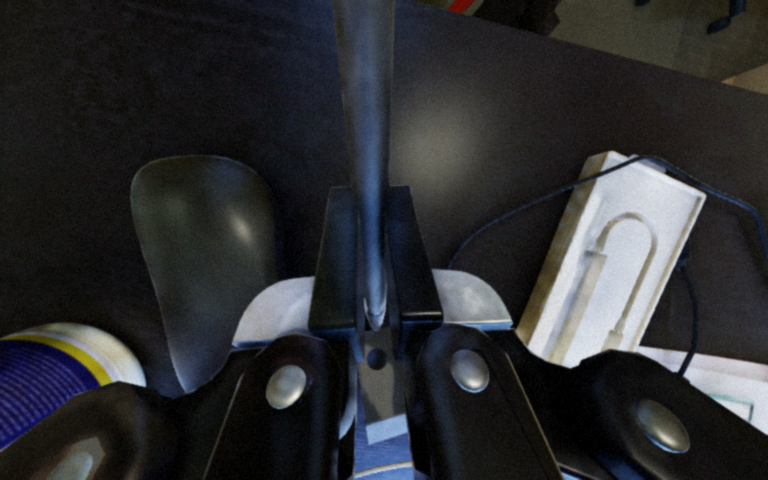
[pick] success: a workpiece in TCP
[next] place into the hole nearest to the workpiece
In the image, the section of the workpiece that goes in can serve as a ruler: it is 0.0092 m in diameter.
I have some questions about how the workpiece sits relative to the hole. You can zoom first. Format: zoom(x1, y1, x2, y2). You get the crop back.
zoom(310, 270, 440, 400)
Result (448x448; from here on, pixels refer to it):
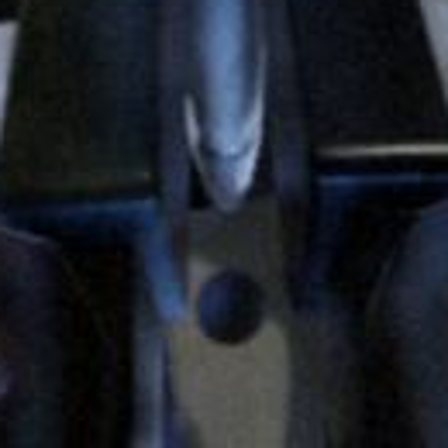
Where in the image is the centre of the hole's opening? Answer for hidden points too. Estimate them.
(230, 306)
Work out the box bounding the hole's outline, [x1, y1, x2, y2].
[194, 270, 266, 345]
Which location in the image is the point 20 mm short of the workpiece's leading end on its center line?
(224, 123)
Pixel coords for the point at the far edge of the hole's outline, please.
(229, 269)
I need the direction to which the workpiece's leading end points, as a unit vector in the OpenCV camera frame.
[-0.01, 0.72, 0.69]
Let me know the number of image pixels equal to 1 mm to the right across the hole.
6.4
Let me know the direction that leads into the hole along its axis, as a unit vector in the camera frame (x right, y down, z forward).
[-0.01, 0.77, 0.63]
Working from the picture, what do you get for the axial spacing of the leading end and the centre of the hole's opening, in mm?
24 mm
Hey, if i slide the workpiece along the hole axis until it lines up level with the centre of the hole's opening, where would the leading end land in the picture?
(228, 275)
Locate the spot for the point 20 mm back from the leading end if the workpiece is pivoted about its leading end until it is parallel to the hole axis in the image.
(225, 111)
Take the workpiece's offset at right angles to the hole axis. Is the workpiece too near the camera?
No
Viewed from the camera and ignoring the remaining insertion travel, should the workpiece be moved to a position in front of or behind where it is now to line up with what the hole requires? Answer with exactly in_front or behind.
in_front
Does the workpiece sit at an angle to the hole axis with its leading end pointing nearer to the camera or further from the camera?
Further
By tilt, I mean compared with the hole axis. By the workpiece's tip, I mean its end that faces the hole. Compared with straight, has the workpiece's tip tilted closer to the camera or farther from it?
Farther from the camera.
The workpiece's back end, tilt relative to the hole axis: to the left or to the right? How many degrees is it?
Left, 1 degree
